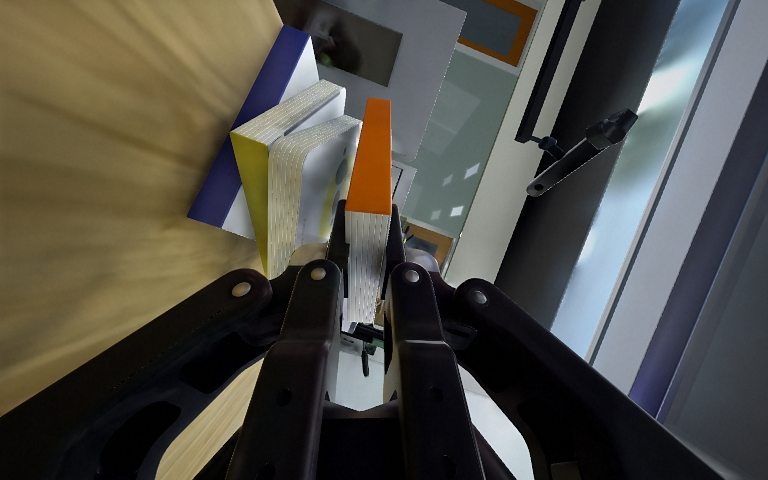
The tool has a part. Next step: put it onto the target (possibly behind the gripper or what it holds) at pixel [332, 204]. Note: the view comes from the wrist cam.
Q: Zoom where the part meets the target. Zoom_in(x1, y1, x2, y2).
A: zoom_in(130, 0, 570, 440)
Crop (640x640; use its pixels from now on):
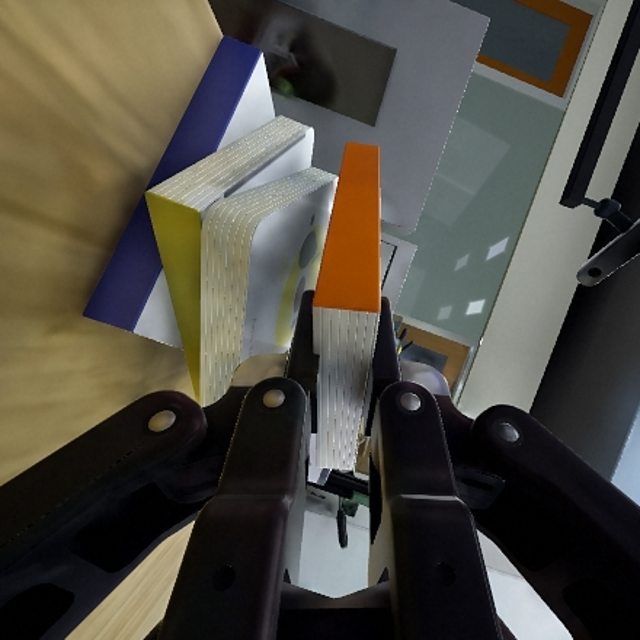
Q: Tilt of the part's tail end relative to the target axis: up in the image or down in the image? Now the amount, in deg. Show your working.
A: Leading end at (329, 307)
10 mm back along its center line: (354, 309)
If it were straight, that would be at (353, 315)
The difference has a component of 6.0 px up in the image
At about 2.5 px/mm, that's 6.0 / 2.5 = 2.4 mm
Its tail end leans asin(2.4 / 10) = 14° that way, so its leading end points down in the image
So: 14 degrees up
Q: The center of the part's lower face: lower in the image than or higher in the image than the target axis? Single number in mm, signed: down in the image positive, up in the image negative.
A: -1.0
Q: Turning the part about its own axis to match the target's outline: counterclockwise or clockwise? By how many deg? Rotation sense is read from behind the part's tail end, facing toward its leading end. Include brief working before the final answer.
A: Across its leading end, its midline runs from (328, 374) to (330, 194)
Matched to the target, that would run from (326, 388) to (333, 184)
So it's rolled about 12° counterclockwise
So: 12 degrees clockwise
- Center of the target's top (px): (294, 298)
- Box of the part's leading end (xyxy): [305, 141, 342, 473]
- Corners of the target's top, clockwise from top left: (254, 225), (343, 173), (308, 323), (234, 452)
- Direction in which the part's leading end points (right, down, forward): [-0.99, -0.08, -0.06]
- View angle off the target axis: 78 degrees
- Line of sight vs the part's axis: 86 degrees
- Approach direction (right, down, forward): [-0.95, -0.32, -0.06]
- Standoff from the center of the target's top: 16.7 mm
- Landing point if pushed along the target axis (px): (289, 293)
